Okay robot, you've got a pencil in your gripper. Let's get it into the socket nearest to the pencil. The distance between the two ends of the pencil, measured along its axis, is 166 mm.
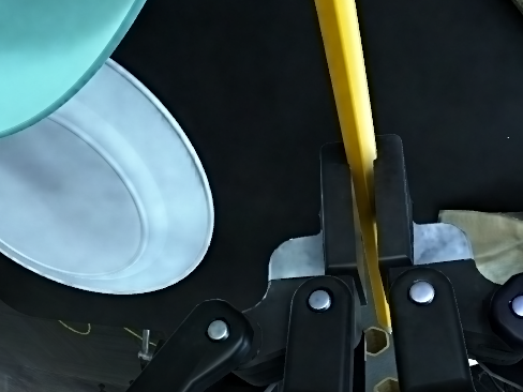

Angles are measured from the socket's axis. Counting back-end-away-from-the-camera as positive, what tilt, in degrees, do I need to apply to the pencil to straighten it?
3 degrees
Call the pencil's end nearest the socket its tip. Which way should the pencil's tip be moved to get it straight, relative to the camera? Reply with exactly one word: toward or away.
toward
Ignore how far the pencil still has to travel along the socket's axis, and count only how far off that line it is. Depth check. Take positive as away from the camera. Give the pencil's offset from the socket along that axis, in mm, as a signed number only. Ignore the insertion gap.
-2.9
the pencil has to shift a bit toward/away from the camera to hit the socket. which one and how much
away, 2.9 mm
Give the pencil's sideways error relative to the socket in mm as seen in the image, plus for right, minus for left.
+7.3 mm
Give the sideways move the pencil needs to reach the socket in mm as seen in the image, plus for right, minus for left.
-7.3 mm
